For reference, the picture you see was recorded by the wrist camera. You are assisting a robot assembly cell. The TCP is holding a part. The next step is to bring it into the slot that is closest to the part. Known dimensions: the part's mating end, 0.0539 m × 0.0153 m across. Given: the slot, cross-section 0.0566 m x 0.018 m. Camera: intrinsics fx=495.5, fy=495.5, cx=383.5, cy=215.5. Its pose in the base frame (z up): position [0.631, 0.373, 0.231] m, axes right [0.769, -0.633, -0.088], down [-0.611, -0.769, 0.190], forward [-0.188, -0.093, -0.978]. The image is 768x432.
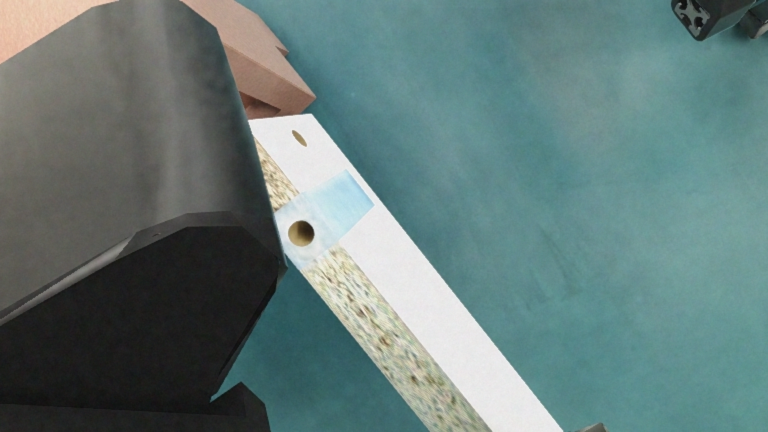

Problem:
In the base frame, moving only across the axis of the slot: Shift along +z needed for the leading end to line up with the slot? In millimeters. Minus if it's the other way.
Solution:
+4
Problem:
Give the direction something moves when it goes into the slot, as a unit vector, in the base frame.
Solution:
[-0.03, 0.97, -0.22]
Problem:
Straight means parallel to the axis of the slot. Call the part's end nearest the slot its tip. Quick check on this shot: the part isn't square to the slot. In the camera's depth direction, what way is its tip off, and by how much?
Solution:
Toward the camera, 11°
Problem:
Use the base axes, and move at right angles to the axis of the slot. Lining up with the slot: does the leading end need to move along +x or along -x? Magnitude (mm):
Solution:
6 mm -x
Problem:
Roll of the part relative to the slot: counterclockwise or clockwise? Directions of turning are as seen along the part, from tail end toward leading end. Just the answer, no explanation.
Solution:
counterclockwise
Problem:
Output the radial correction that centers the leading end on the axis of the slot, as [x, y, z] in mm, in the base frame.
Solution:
[-5.9, 0.7, 3.9]
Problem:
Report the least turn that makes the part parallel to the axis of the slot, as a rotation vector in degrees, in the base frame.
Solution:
[-11, 0, 2]
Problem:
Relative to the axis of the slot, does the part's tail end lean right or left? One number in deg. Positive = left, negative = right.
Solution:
-1
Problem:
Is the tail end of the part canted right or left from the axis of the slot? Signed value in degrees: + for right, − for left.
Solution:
+1
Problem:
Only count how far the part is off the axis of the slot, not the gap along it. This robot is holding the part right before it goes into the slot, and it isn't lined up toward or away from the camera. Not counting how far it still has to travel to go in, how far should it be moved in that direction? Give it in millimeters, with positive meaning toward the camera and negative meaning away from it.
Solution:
+2 mm
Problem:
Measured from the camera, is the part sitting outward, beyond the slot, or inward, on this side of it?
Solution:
Outward
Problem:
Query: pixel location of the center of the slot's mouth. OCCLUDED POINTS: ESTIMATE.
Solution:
(224, 111)
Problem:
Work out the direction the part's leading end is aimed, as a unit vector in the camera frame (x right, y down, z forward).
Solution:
[-0.62, -0.78, -0.06]
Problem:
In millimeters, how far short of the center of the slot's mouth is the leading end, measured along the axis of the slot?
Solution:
13 mm
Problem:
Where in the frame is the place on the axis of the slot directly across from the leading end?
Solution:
(247, 141)
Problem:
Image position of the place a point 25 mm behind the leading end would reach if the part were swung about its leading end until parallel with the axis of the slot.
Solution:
(311, 189)
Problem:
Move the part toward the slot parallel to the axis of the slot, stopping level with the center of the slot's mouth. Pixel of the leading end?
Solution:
(243, 102)
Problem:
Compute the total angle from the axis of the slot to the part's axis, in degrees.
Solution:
11
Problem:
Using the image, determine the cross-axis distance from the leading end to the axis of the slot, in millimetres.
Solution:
7
